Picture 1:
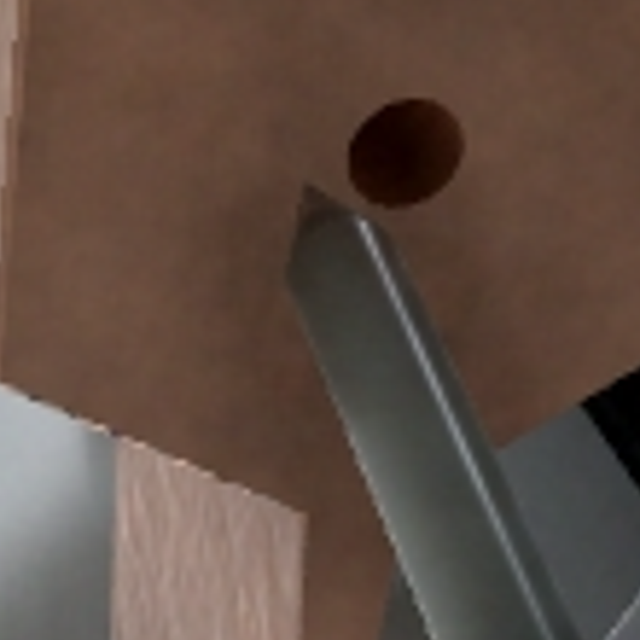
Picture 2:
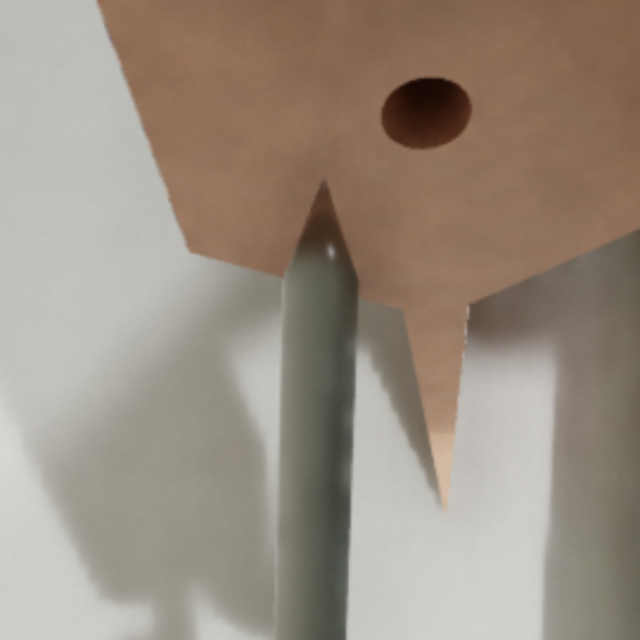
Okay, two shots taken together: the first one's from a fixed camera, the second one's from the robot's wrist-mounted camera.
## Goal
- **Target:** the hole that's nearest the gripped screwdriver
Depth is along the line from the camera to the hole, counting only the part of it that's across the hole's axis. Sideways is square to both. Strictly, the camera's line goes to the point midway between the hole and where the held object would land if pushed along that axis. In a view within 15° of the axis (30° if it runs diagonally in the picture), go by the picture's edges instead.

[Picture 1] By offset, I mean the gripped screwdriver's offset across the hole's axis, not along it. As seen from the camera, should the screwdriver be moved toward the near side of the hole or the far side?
far
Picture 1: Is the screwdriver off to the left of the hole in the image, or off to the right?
It's off to the left.
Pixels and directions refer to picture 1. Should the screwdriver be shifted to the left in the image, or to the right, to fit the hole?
It should be shifted to the right.
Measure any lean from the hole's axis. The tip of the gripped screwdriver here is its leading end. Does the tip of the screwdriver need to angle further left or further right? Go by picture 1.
Further left
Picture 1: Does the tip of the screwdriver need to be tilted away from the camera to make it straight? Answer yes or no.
yes
